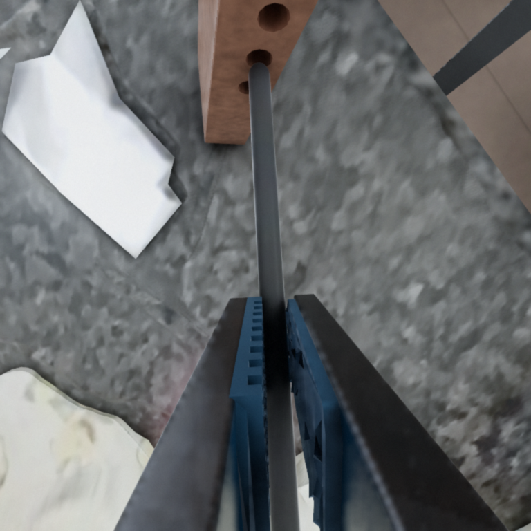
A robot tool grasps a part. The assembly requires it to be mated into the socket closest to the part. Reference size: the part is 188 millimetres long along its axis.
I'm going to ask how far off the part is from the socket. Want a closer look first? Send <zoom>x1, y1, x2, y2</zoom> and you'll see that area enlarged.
<zoom>180, 30, 350, 200</zoom>
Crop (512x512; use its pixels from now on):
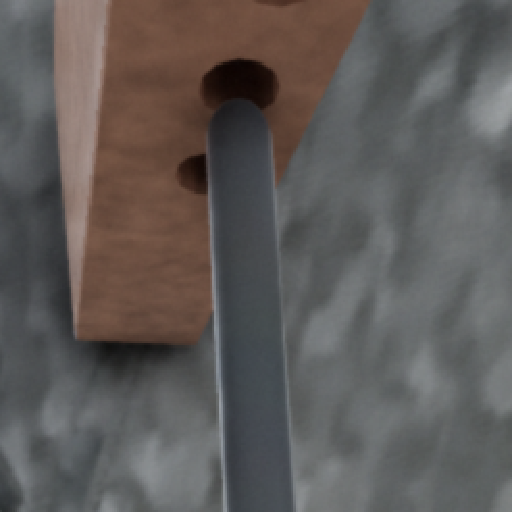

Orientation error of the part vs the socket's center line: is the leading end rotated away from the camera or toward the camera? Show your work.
If it were straight, the part would be seen about 58° from end-on
It's seen about 42° from end-on
Its tail end leans 58 - 42 = 16° toward the camera, so its leading end points away from the camera
So: away

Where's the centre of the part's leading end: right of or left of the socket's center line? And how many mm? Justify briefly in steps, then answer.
Leading end at (237, 122), socket at (239, 89)
Gap along the axis ≈ 1.6 mm
Pushed straight in, it lands at (236, 107)
Its miss has a component of 3.4 px left
Scale that way ≈ 8.78 px/mm
Offset = 3.4 / 8.78 = 0.4 mm
So: left, 0.4 mm

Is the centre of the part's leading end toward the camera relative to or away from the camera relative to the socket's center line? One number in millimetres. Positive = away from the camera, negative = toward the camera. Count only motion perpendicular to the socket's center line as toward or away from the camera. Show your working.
Leading end at (237, 122), socket at (239, 89)
Gap along the axis ≈ 1.6 mm
Pushed straight in, it lands at (236, 107)
Its miss has a component of 17.8 px away from the camera
Scale that way ≈ 6.19 px/mm
Offset = 17.8 / 6.19 = 2.9 mm
So: +2.9

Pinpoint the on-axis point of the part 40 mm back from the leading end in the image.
(256, 439)

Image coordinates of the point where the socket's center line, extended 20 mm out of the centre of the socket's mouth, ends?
(249, 277)

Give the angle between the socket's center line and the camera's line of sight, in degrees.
56°

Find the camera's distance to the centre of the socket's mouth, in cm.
10.9 cm
